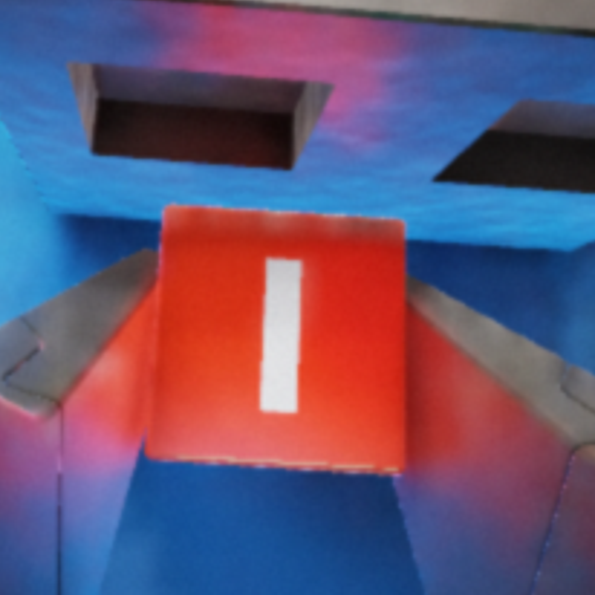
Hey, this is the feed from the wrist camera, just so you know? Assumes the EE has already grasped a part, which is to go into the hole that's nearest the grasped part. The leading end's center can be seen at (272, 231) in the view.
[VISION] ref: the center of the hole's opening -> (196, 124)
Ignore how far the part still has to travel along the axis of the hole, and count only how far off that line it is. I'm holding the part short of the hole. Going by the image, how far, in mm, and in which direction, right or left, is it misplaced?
11.9 mm, right
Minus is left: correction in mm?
-11.9 mm
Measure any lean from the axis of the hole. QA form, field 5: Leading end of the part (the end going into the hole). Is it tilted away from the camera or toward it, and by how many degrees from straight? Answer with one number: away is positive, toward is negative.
-4.4°
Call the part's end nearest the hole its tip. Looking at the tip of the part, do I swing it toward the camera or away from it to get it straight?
Away
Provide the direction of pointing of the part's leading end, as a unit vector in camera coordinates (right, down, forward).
[0.06, -0.97, 0.23]
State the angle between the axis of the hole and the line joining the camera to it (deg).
67.4°
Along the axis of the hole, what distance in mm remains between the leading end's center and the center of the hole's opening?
15.5 mm
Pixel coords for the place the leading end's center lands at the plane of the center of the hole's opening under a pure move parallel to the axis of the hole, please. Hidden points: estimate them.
(276, 129)
